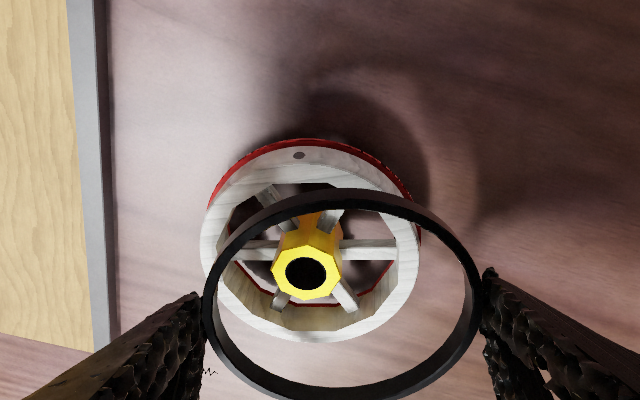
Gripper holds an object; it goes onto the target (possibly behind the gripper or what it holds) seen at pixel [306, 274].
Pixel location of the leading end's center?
(340, 306)

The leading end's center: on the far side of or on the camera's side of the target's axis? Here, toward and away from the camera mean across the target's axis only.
far side

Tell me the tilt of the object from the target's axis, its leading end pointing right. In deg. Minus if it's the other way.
-5

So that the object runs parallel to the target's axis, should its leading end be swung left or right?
right

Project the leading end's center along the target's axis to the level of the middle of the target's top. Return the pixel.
(341, 290)

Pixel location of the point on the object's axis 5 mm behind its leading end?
(342, 320)

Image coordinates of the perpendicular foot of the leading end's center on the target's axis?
(303, 290)

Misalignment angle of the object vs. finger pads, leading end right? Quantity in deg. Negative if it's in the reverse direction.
0

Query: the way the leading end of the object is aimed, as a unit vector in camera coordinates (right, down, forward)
[-0.01, -0.46, 0.89]

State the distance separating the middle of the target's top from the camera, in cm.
10.5 cm
